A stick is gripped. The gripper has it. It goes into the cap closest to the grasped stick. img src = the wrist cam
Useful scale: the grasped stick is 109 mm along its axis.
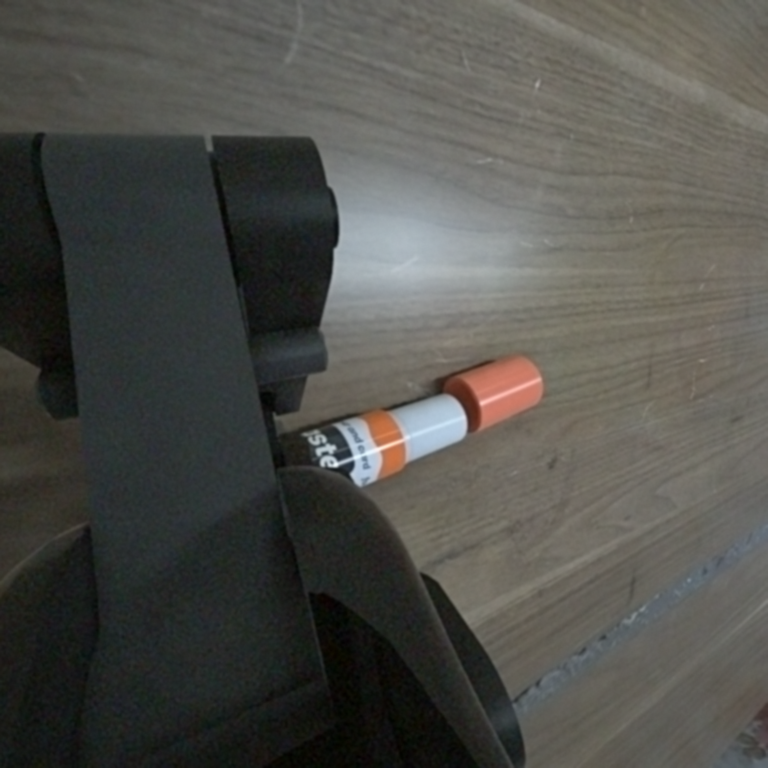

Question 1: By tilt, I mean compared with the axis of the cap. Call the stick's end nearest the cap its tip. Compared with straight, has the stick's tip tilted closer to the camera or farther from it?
Farther from the camera.
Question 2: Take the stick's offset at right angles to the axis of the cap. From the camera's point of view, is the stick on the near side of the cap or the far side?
The far side.
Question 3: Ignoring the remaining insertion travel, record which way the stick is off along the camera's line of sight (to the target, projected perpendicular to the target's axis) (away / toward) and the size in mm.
Away, 2.5 mm
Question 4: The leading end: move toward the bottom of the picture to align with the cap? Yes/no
no
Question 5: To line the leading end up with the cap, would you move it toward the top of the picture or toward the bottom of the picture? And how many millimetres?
up, 2.8 mm
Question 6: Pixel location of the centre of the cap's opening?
(461, 405)
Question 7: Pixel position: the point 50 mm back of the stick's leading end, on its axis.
(345, 455)
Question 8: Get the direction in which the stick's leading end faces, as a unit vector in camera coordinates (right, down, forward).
[0.83, -0.23, 0.51]
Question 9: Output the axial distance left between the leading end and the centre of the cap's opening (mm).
6.0 mm
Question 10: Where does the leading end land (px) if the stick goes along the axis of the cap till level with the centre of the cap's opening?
(460, 412)
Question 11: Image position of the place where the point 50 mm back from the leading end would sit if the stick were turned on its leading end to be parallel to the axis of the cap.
(341, 462)
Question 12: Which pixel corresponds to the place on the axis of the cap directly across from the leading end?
(449, 410)
